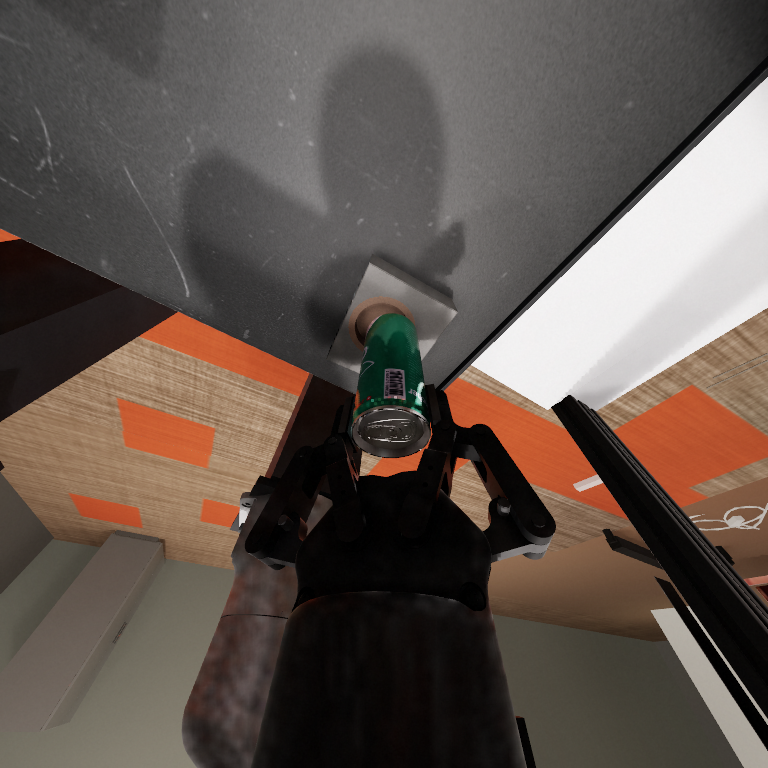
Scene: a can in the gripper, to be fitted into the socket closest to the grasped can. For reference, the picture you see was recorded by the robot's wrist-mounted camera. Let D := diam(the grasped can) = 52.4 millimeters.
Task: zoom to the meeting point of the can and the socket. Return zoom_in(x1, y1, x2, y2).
zoom_in(290, 280, 510, 500)
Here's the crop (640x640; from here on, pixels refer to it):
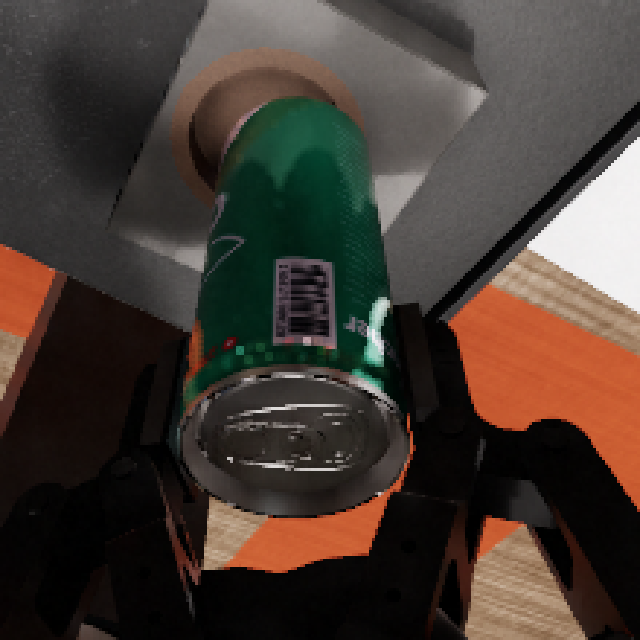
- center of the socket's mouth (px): [267, 144]
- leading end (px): [295, 155]
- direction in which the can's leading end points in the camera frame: [0.03, -0.65, 0.76]
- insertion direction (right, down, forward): [0.03, -0.63, 0.78]
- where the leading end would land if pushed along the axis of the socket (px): [295, 153]
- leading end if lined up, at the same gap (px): [267, 147]

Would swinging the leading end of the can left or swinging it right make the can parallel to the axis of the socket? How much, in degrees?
0 deg

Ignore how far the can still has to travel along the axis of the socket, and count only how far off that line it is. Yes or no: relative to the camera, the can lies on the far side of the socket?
Yes

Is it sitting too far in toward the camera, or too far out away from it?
Too far out away from it

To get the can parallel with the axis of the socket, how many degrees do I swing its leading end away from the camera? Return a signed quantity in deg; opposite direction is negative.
2

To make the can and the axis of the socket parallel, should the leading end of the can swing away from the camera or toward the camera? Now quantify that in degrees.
away, 2 deg
